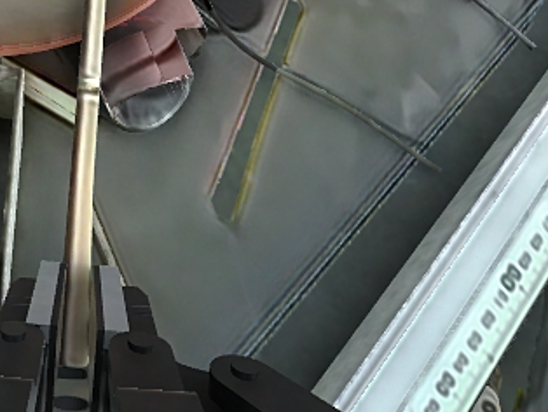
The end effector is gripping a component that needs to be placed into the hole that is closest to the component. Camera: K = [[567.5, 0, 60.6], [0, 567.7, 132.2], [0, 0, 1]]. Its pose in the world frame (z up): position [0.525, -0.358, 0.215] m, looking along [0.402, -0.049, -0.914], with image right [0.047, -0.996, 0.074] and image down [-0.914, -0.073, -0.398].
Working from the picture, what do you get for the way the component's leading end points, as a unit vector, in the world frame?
[-0.97, 0.01, -0.24]
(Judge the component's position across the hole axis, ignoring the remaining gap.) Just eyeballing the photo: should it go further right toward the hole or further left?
It should go further left.
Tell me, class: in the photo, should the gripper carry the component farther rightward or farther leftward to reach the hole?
It should carry it farther leftward.
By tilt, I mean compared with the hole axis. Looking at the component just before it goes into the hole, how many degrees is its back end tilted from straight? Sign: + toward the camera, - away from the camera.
-4°
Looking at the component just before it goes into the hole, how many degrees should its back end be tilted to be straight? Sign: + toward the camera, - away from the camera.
+4°
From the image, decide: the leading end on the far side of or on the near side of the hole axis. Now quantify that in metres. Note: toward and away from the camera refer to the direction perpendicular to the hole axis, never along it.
0.002 m to the near side
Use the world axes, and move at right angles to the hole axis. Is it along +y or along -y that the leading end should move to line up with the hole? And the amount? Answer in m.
0.001 m +y
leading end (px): (71, 365)
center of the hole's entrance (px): (64, 373)
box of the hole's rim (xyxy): [42, 367, 87, 379]
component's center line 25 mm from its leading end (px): (77, 268)
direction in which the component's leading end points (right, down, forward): [-0.07, 0.98, -0.17]
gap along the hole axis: 0.003 m
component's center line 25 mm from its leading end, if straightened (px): (77, 269)
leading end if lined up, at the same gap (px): (65, 362)
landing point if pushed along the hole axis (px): (70, 375)
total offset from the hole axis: 0.002 m
